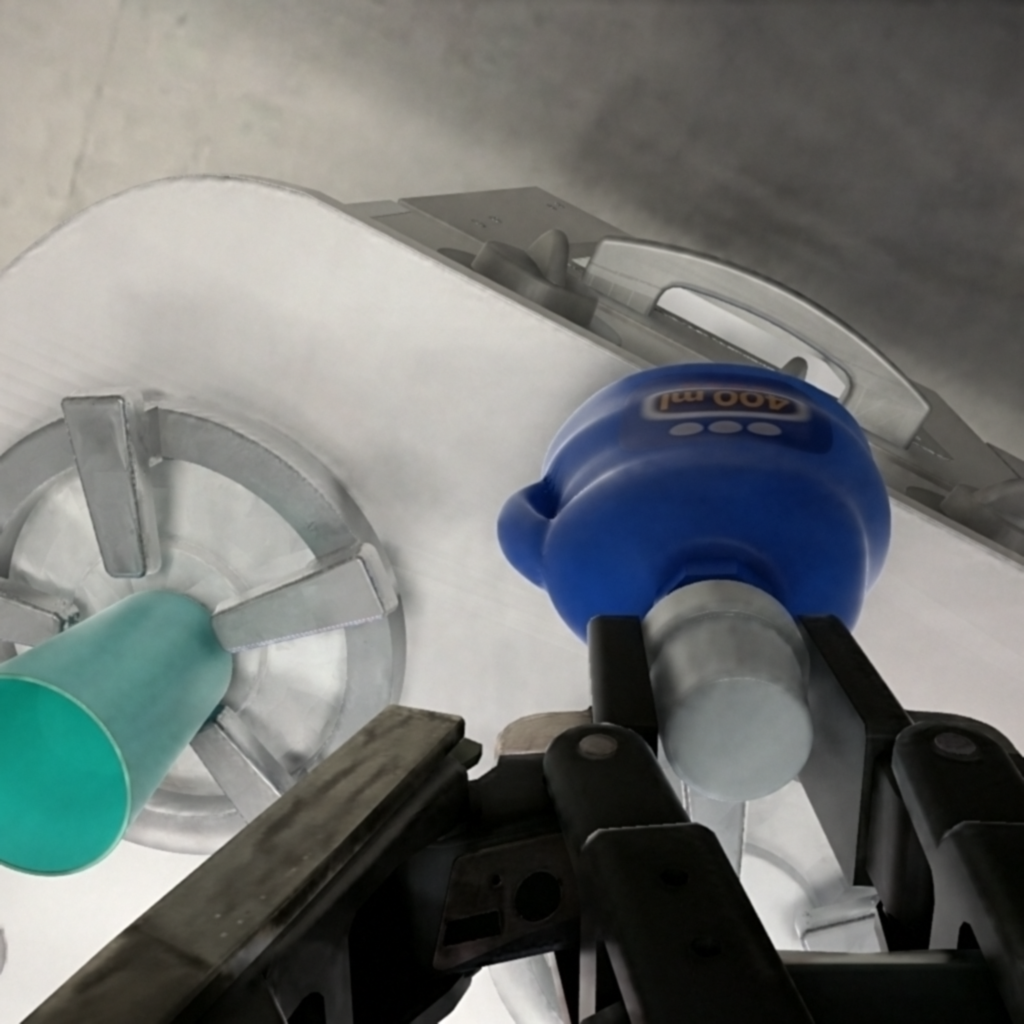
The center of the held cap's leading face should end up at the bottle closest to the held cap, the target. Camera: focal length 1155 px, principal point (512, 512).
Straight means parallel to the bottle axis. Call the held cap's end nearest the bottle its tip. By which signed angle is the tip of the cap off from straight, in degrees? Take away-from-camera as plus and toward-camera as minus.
-3°
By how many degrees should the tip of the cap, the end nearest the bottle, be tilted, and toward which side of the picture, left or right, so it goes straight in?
7° to the right
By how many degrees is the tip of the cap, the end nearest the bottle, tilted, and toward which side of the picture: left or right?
7° to the left
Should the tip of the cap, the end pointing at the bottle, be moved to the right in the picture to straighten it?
Yes
